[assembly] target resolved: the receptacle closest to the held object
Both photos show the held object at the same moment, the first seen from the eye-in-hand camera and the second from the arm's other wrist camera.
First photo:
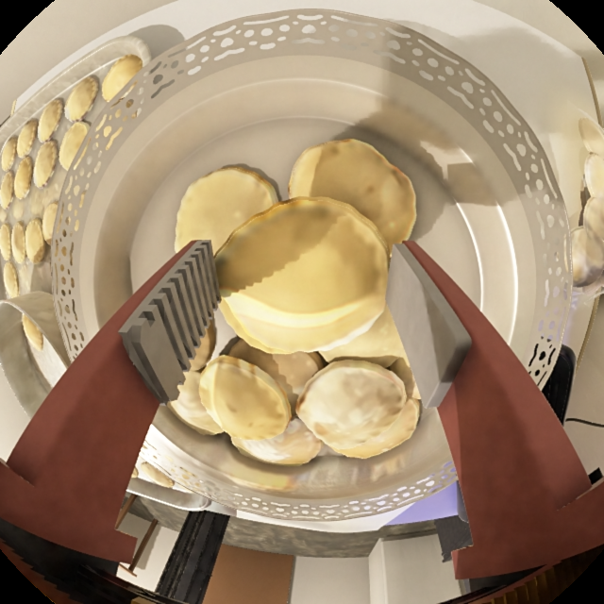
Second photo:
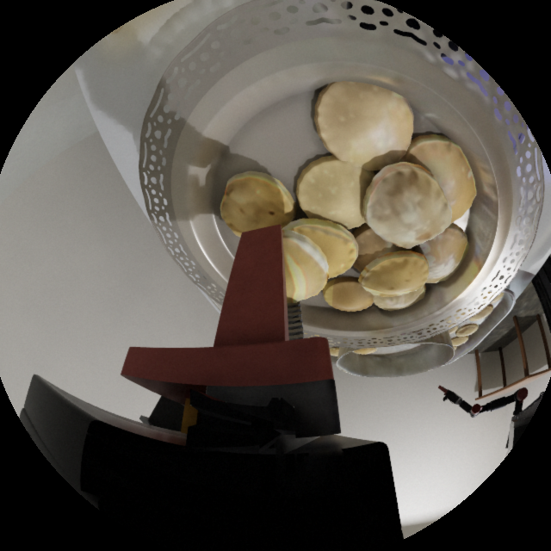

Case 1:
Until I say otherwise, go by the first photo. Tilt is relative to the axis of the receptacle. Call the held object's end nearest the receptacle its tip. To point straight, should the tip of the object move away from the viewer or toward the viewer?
away

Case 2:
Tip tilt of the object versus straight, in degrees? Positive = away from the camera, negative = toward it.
-4°

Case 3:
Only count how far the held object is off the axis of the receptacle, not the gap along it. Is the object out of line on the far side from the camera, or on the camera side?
On the camera side, 23 mm.

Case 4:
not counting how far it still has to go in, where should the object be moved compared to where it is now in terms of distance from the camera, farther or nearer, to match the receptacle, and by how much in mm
farther, 23 mm

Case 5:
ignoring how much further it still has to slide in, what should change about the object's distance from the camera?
make it farther

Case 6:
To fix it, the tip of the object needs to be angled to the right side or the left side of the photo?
It needs to be angled to the right side.
